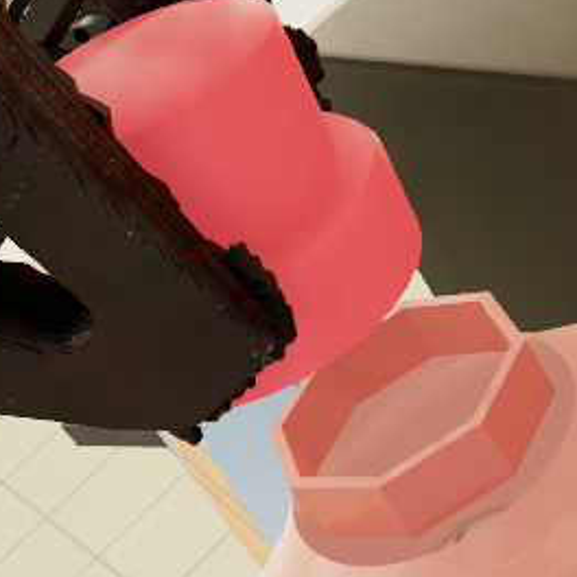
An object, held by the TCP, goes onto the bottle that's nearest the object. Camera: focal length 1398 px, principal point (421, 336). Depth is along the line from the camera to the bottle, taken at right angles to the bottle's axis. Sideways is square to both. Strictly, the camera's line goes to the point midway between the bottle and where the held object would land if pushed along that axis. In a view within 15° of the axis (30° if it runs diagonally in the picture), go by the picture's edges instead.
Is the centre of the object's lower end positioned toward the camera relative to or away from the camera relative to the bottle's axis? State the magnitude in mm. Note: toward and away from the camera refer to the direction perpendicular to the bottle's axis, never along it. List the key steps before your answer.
Leading end at (253, 293), bottle at (393, 385)
Gap along the axis ≈ 16.3 mm
Pushed straight on, it lands at (332, 404)
Its miss has a component of 18.1 px away from the camera
Scale that way ≈ 5.02 px/mm
Offset = 18.1 / 5.02 = 3.6 mm
Answer: Away, 3.6 mm

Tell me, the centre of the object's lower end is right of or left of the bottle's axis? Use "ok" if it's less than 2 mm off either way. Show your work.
Leading end at (253, 293), bottle at (393, 385)
Gap along the axis ≈ 16.3 mm
Pushed straight on, it lands at (332, 404)
Its miss has a component of 61.5 px left
Scale that way ≈ 9.38 px/mm
Offset = 61.5 / 9.38 = 6.6 mm
Answer: Left

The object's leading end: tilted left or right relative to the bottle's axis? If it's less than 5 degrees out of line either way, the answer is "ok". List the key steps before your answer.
Leading end at (253, 293)
20 mm back along its center line: (166, 128)
If it were straight, that would be at (143, 137)
The difference has a component of 24.2 px right
At about 10.68 px/mm, that's 24.2 / 10.68 = 2.3 mm
Its rear end leans asin(2.3 / 20) = 7° that way, so its leading end points left
Answer: Left

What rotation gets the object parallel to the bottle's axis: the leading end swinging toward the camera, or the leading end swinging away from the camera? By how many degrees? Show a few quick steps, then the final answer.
Leading end at (253, 293)
20 mm back along its center line: (166, 128)
If it were straight, that would be at (143, 137)
The difference has a component of 3.7 px toward the camera
At about 3.56 px/mm, that's 3.7 / 3.56 = 1.0 mm
Its rear end leans asin(1.0 / 20) = 3° that way, so its leading end points away from the camera
Answer: Toward, 3 degrees

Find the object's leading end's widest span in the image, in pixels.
361 px

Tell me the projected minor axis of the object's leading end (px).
177 px

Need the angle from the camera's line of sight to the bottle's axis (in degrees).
57 degrees

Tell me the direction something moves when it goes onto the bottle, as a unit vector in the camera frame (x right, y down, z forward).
[0.46, 0.72, 0.53]
